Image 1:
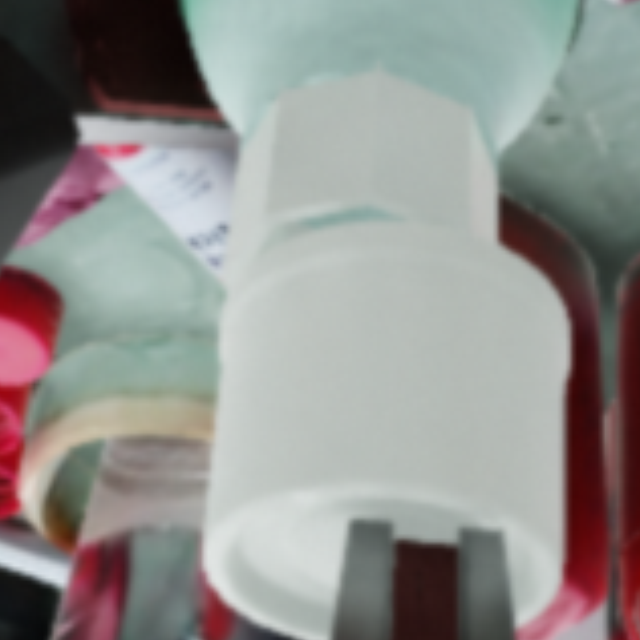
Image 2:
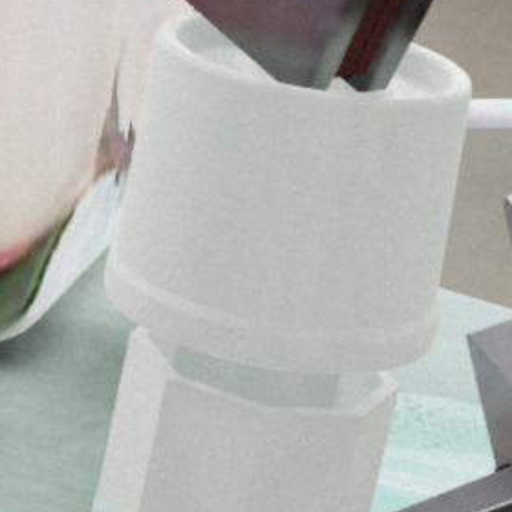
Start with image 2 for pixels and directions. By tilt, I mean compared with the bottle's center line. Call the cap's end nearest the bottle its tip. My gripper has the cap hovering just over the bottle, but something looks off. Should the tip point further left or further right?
Further left.
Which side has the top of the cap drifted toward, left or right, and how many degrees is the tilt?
Left, 2°
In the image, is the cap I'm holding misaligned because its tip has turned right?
Yes
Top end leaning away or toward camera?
away
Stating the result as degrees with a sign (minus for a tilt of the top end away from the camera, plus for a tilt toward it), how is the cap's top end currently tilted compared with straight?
-3°
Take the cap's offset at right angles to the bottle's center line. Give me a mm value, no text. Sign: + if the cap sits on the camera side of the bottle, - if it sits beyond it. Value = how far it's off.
4
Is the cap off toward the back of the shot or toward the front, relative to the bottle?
Toward the front
